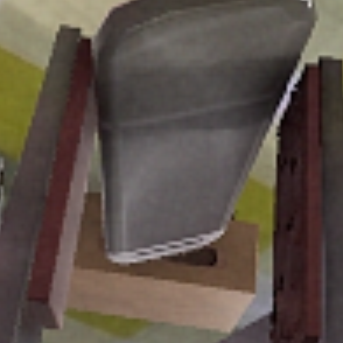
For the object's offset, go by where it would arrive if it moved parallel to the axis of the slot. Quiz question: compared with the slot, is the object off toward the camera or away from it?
Toward it
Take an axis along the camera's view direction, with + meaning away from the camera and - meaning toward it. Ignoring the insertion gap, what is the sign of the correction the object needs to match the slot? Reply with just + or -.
+
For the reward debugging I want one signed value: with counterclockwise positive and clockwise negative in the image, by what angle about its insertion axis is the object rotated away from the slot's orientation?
21.5°
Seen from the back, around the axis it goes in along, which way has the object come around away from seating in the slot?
Counterclockwise
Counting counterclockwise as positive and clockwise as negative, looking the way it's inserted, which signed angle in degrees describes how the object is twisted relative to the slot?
21.5°
